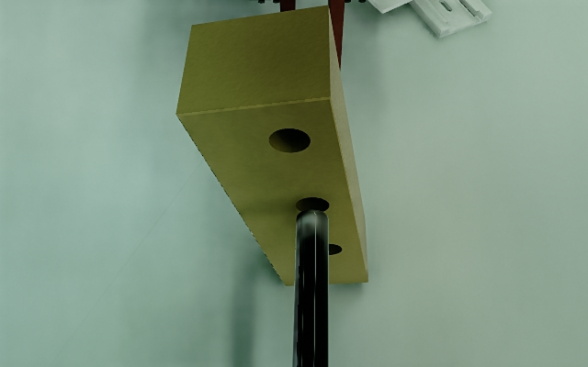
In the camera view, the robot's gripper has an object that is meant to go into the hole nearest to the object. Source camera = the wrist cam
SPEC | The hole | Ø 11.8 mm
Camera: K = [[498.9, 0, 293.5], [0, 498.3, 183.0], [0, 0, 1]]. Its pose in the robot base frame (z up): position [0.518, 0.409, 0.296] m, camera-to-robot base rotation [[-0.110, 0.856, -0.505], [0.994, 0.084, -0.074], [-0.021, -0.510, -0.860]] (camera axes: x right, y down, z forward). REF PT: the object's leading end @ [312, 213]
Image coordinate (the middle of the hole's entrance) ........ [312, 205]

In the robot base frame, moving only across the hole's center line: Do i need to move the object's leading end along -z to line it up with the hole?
yes

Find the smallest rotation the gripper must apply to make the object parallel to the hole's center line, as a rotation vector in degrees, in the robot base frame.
[0, -5, 1]

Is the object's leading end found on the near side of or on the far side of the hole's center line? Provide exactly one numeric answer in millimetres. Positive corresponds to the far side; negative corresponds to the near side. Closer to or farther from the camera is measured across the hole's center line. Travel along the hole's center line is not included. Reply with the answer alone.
-1.8

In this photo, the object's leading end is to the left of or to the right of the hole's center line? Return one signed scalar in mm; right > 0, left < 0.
0.0

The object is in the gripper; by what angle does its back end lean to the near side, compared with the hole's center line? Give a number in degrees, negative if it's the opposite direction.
-5

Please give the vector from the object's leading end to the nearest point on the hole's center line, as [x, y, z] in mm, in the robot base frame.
[0.0, 0.0, -1.8]
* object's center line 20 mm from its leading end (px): [311, 270]
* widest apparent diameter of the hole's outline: 34 px
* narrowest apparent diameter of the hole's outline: 16 px
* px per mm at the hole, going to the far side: 1.3
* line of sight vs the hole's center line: 62 degrees
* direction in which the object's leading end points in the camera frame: [0.03, -0.90, 0.43]
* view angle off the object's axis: 68 degrees
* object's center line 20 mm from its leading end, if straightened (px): [312, 269]
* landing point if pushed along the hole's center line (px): [312, 203]
